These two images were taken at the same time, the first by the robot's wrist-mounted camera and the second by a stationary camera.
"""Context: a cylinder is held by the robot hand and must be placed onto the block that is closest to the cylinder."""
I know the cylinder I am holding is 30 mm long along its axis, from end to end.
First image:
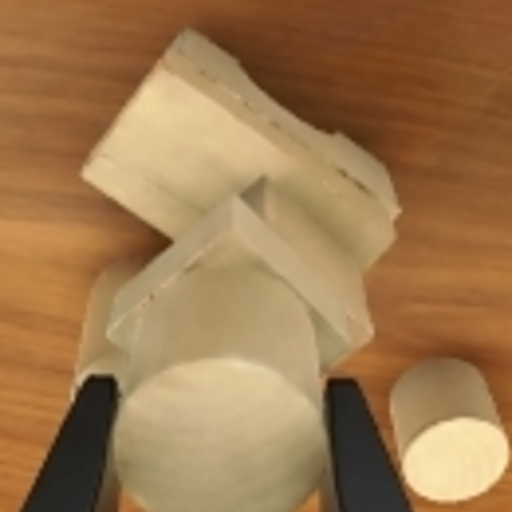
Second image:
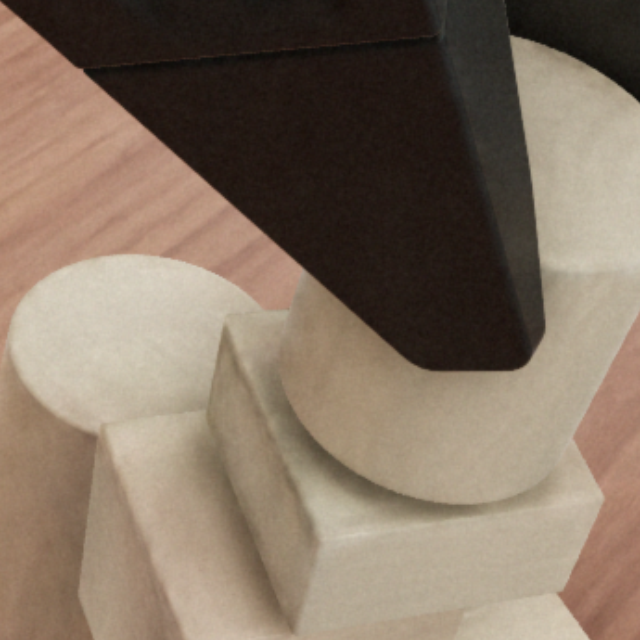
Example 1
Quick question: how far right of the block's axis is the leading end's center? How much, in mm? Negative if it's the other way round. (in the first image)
-0.4
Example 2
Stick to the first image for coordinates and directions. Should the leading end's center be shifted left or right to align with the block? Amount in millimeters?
Right, 0.4 mm
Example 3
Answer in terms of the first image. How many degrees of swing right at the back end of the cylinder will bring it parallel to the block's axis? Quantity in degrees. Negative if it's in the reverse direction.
-0.3
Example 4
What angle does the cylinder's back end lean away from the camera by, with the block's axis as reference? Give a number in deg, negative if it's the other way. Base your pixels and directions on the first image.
-4.3
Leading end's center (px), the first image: [225, 346]
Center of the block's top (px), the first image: [228, 341]
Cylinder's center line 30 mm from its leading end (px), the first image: [220, 453]
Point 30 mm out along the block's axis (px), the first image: [222, 458]
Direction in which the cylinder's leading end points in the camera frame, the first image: [0.05, -0.36, 0.93]
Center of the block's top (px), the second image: [414, 404]
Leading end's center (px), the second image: [426, 386]
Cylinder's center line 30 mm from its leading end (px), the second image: [531, 147]
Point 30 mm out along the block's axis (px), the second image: [492, 156]
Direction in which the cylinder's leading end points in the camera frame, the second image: [-0.34, 0.58, 0.74]
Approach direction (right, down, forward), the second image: [-0.27, 0.62, 0.73]
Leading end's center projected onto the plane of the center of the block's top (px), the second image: [421, 404]
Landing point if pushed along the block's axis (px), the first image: [225, 339]
